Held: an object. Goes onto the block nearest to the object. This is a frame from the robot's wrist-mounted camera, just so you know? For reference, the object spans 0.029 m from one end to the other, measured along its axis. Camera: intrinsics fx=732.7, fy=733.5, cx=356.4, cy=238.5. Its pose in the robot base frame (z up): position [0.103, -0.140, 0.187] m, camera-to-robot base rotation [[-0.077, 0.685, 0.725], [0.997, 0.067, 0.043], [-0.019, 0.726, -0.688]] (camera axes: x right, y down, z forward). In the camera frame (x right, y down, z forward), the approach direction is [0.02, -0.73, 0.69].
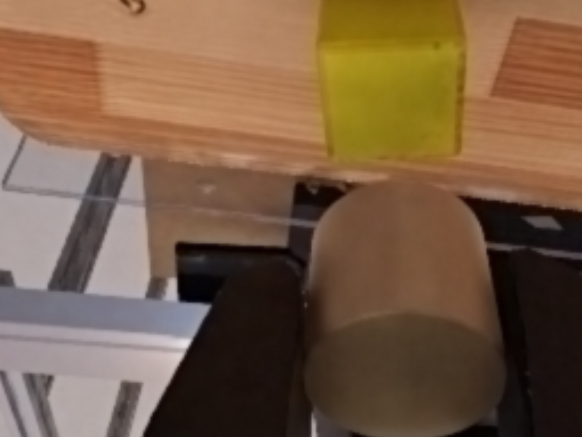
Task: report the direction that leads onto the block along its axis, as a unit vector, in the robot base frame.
[0.00, 0.00, -1.00]
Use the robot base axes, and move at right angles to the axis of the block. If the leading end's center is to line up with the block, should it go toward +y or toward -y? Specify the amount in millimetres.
0.8 mm -y
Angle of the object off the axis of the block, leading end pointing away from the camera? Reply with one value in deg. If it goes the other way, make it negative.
6
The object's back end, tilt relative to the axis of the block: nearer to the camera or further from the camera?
Nearer
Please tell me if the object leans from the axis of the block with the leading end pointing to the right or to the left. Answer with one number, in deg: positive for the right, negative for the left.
-1
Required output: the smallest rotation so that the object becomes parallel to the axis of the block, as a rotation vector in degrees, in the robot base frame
[0, 6, 0]
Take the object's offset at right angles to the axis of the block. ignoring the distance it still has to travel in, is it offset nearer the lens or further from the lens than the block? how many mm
further from the lens, 2.5 mm
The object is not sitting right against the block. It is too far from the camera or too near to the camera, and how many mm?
Too far from the camera, by 2.5 mm.
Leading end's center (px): (397, 247)
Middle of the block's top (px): (391, 107)
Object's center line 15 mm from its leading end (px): (400, 311)
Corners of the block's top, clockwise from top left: (313, 48), (465, 41), (460, 159), (328, 165)
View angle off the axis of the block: 36 degrees
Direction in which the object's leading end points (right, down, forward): [0.01, -0.65, 0.76]
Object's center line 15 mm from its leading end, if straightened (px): (399, 318)
